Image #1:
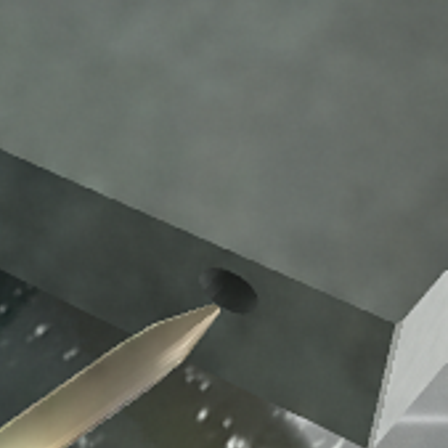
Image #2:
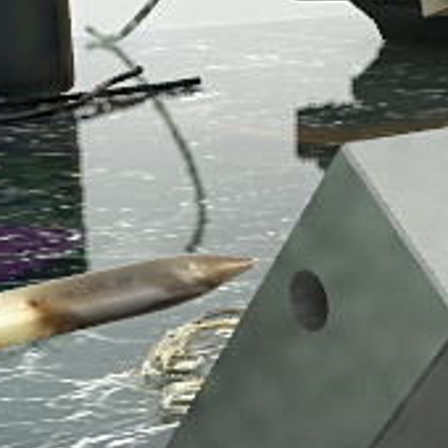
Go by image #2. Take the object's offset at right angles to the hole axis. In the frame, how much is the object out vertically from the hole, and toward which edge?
5 mm, toward the top edge
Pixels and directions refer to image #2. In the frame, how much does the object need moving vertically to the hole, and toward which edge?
5 mm, toward the bottom edge
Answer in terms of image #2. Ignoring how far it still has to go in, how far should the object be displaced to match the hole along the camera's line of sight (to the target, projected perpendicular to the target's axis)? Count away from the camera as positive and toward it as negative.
-1 mm
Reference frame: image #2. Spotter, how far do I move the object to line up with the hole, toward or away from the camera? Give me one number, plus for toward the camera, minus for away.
+1 mm
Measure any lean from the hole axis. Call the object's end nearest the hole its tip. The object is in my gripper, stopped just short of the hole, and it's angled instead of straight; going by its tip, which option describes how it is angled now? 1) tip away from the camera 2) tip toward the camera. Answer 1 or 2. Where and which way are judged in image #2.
2
